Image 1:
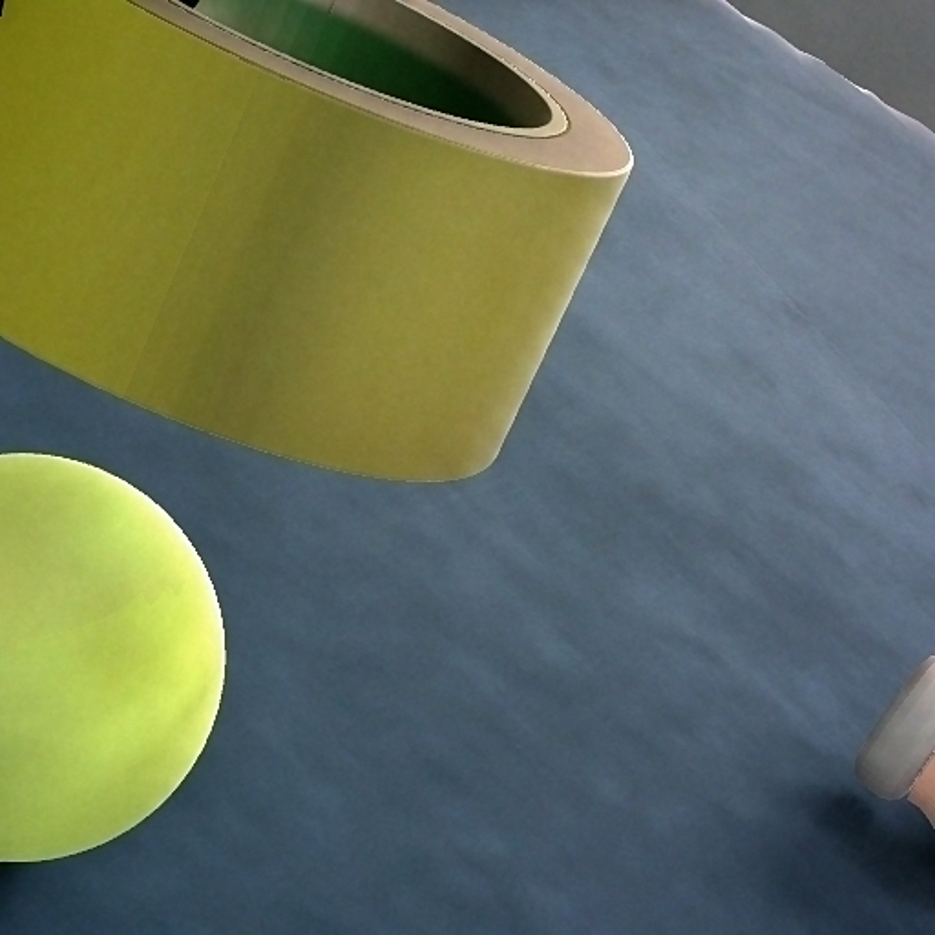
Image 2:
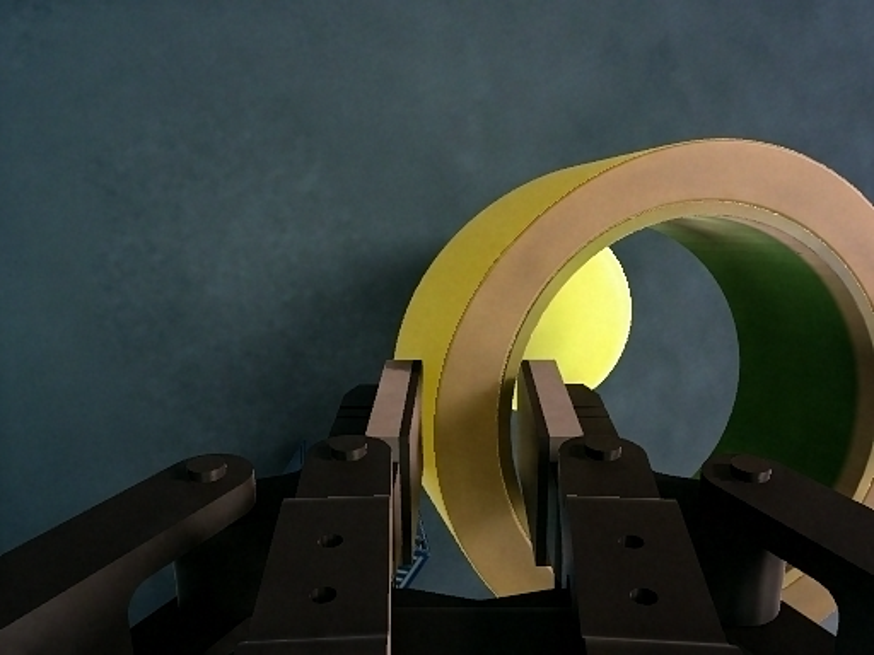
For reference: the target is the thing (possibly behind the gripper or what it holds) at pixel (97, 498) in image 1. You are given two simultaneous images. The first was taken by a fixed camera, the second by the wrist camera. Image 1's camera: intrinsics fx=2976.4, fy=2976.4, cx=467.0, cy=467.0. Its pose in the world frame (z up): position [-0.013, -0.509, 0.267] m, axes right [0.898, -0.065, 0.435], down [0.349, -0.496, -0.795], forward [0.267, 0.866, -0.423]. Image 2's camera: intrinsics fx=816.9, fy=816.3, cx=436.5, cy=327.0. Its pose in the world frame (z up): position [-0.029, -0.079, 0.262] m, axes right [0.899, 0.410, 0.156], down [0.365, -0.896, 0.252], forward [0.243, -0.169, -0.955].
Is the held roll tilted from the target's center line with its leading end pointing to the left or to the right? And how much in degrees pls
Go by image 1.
3 deg right
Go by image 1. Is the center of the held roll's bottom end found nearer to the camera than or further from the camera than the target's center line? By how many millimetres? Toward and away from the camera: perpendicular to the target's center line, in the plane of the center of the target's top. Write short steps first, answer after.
Image 1: leading end at [186, 308], target at [97, 498]
Image 2: leading end at [601, 371], target at [558, 337]
Let g be the gap along the axis, d the offset away from image 1's camera, and s the offset to the right in image 1
s ≈ -0.4 mm
In image 1 it looks 31.4 mm out along the axis: 0.88 g + 0.48 d = 31.4
In image 2 it looks -0.5 mm across the axis (down is positive): -0.99 d - 0.12 s = -0.5
Solving: g = 35.4 mm, d = 0.6 mm
Answer: 0.6 mm further
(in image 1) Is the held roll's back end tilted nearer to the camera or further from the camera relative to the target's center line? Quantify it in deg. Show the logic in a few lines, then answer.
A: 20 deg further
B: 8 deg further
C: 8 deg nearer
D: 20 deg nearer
Leading end at [186, 308]
30 mm back along its center line: [262, 129]
If it were straight, that would be at [267, 140]
The difference has a component of 10.5 px further from the camera
At about 2.46 px/mm, that's 10.5 / 2.46 = 4.3 mm
Its back end leans asin(4.3 / 30) = 8° that way, so its leading end points nearer to the camera
Answer: B
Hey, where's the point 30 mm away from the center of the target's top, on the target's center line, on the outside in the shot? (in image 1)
[173, 341]
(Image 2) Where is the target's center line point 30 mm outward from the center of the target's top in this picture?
[593, 368]
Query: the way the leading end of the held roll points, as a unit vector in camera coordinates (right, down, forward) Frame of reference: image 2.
[-0.20, -0.11, 0.97]
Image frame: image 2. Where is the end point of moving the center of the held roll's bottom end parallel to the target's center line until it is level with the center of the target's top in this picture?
[558, 334]
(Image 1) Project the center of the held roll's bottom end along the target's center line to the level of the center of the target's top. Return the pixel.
[96, 495]
